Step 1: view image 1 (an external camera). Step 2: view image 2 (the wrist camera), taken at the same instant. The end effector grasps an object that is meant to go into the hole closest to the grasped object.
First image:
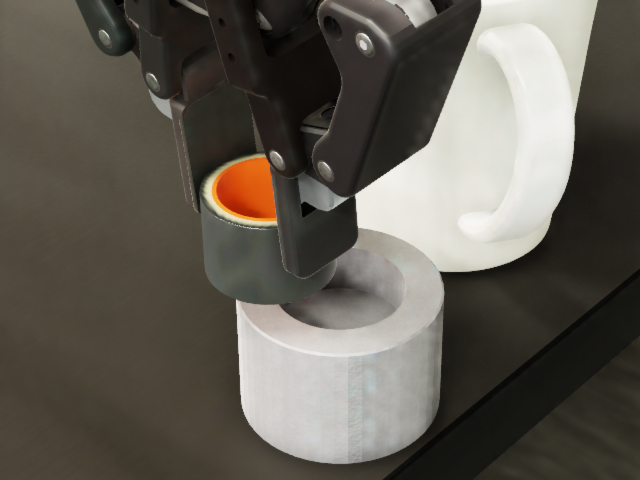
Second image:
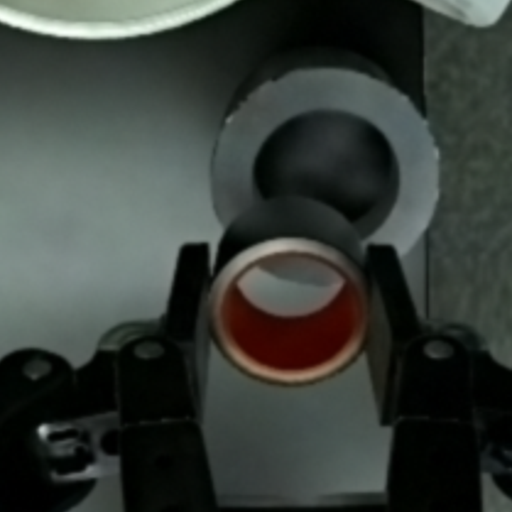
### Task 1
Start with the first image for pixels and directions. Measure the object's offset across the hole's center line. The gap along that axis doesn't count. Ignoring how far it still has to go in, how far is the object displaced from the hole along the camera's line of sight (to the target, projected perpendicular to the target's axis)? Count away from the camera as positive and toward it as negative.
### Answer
-4.9 mm
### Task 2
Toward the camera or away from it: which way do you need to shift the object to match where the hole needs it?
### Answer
Away
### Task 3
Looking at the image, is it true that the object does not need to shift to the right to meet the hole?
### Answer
No
